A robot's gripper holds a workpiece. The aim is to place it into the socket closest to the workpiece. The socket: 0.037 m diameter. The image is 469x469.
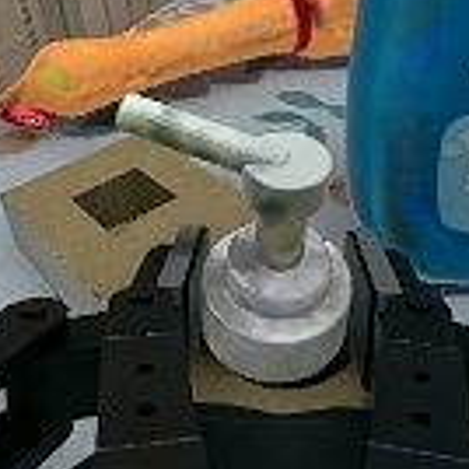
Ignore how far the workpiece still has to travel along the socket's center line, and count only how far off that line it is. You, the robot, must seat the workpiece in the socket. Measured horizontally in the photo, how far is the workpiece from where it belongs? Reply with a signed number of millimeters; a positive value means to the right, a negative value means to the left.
-3 mm
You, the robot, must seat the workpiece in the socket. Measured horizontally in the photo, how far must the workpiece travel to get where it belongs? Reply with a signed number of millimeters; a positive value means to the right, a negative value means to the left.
+3 mm
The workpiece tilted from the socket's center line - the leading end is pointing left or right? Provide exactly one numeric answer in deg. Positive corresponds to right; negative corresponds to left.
-6
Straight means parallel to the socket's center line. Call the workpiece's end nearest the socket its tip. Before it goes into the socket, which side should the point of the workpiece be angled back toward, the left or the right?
It should be angled back toward the right.
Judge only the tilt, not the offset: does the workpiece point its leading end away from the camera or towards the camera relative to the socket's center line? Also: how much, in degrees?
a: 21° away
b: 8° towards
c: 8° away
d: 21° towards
c
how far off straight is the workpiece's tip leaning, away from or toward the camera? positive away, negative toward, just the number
+8°
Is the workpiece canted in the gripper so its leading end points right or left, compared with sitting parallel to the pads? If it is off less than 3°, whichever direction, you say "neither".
neither
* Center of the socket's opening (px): (287, 327)
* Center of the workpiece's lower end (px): (273, 317)
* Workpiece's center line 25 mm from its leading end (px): (279, 251)
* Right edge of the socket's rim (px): (360, 322)
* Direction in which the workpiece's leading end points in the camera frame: [-0.04, 0.78, 0.63]
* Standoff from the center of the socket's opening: 3 mm
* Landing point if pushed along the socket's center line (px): (274, 325)
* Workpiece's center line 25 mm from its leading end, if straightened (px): (268, 241)
